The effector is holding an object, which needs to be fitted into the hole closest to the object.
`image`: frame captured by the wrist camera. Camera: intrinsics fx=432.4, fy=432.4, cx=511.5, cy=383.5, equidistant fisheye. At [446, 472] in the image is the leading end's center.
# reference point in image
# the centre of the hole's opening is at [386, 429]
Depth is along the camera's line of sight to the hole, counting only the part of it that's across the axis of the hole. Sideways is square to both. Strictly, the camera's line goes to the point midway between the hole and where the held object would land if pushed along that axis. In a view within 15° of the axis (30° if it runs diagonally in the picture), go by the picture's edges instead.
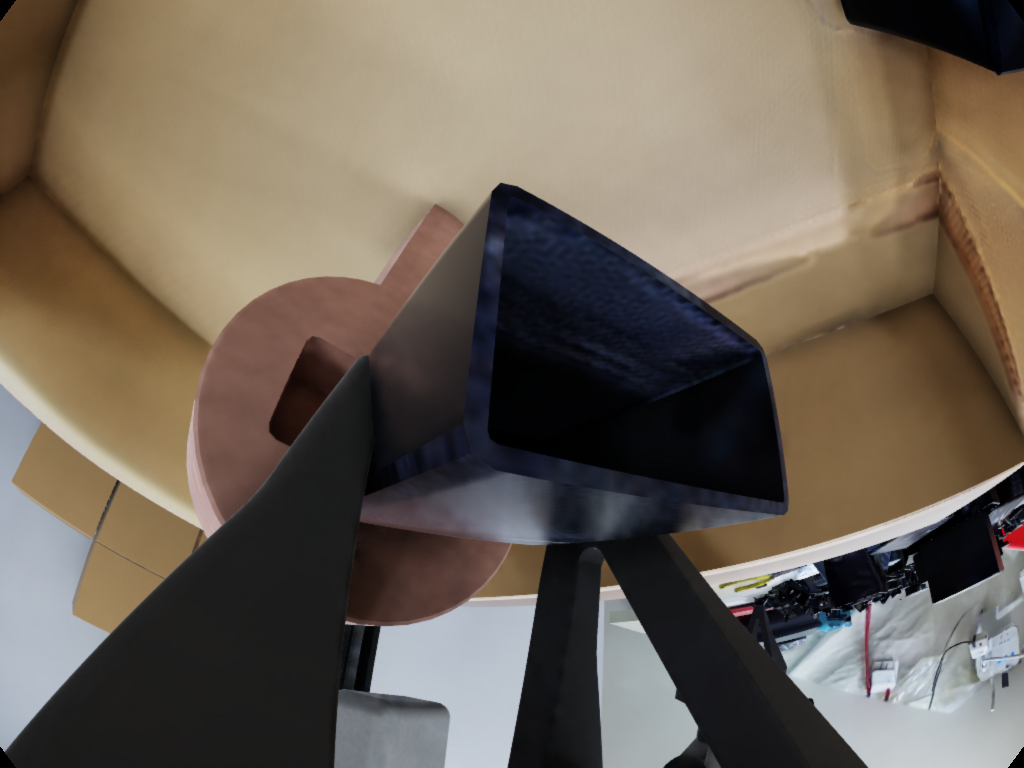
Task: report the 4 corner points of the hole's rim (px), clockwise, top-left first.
[310, 332], [479, 425], [467, 521], [264, 433]
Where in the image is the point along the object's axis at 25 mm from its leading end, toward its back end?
[524, 443]
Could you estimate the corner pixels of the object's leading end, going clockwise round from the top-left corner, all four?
[344, 382], [543, 437], [538, 546], [320, 514]
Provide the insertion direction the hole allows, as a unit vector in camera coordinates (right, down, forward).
[-0.67, 0.43, 0.61]
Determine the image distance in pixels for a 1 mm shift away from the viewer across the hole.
4.1
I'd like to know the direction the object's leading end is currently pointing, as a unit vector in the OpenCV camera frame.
[-0.54, 0.32, 0.78]
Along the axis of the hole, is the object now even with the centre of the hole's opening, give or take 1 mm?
no
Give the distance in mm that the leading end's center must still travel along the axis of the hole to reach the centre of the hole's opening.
9 mm
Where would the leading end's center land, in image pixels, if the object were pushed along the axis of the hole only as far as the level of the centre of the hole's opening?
[422, 484]
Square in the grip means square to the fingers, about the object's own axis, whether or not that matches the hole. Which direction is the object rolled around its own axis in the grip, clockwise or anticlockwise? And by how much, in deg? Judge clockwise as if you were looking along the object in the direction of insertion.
9° anticlockwise
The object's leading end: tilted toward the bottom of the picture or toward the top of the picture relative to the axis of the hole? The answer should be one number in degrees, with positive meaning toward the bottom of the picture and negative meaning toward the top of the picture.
-1
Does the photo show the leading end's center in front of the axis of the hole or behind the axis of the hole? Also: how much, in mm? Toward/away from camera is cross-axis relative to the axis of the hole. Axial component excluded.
0 mm
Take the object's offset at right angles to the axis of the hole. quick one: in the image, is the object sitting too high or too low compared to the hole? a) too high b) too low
b
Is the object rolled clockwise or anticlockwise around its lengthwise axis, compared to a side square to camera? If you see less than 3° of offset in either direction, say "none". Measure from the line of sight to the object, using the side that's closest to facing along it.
clockwise
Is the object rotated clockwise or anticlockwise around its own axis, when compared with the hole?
anticlockwise
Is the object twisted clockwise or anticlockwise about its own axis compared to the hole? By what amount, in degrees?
9° anticlockwise
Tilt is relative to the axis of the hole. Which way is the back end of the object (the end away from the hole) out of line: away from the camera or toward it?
Toward it
